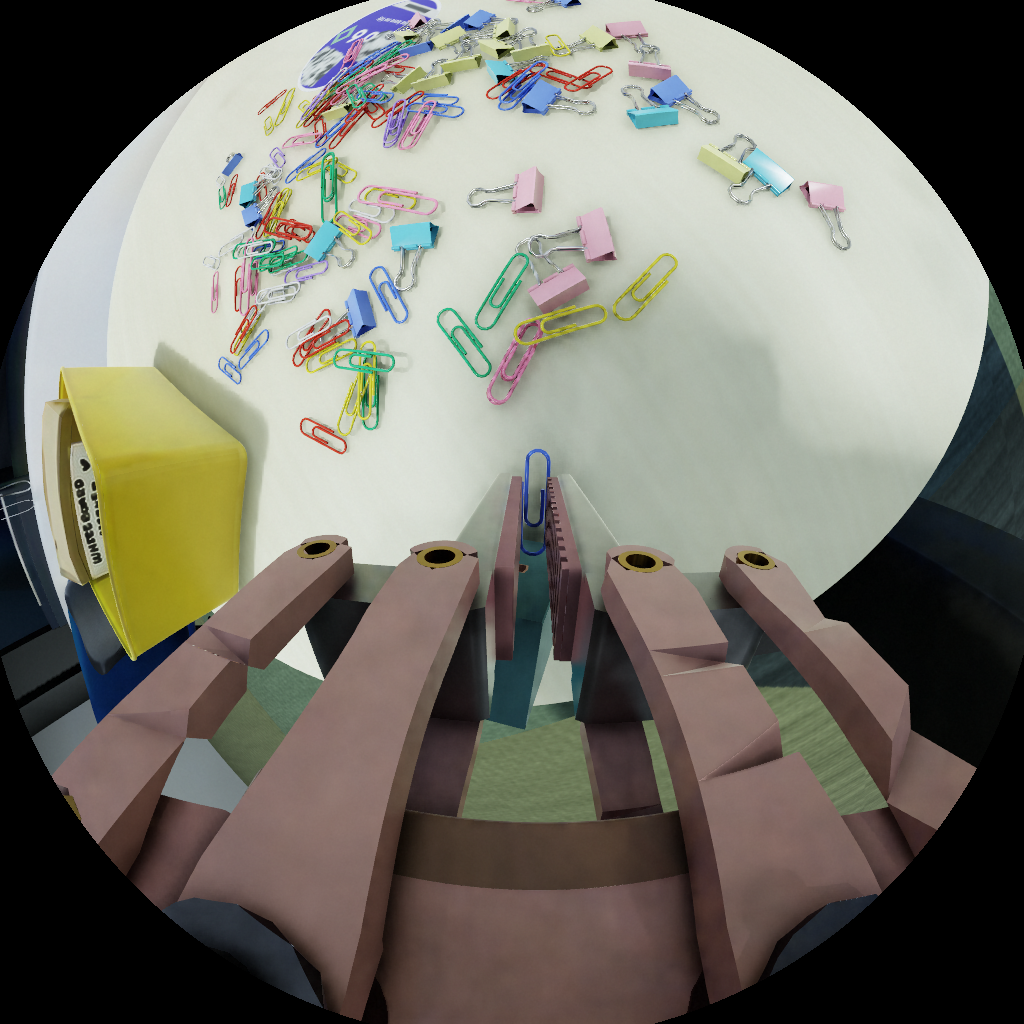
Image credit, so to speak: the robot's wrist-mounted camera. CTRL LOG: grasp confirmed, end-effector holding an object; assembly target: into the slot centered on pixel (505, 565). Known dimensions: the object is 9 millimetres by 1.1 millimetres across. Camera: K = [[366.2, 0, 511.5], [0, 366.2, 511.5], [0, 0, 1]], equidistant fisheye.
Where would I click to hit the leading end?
(532,555)
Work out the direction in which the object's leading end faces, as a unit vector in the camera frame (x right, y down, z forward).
[-0.01, 0.96, 0.28]
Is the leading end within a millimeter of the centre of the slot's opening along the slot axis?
no
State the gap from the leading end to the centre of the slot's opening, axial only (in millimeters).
4.1 mm
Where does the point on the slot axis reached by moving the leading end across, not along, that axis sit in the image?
(506,553)
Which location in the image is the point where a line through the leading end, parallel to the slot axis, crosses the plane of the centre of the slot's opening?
(531,567)
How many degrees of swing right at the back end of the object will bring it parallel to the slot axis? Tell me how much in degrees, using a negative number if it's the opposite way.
+4
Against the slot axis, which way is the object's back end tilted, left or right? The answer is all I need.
left
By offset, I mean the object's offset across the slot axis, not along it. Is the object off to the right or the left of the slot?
It's off to the right.
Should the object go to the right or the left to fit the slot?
It should go to the left.
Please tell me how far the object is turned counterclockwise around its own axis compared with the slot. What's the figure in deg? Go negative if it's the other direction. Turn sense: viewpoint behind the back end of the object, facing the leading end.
+10
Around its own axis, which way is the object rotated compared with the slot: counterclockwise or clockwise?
counterclockwise
